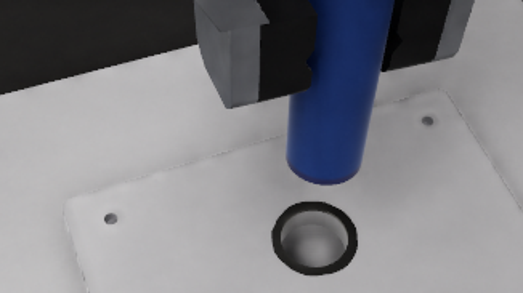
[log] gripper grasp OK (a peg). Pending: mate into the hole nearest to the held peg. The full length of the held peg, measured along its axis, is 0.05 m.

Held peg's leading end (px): (323, 157)
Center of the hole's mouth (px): (314, 237)
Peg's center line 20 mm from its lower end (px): (333, 83)
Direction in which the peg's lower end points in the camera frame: [-0.09, 0.53, 0.84]
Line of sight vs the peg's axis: 43.3 deg
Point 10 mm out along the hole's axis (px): (316, 216)
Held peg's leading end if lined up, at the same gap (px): (323, 158)
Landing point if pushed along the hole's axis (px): (314, 236)
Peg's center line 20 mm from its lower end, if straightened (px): (331, 91)
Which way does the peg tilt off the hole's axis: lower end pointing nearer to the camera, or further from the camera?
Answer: Nearer
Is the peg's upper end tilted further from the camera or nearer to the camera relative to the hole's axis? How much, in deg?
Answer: 6.4 deg further
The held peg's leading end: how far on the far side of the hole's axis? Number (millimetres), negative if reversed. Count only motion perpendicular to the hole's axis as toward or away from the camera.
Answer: 0.2
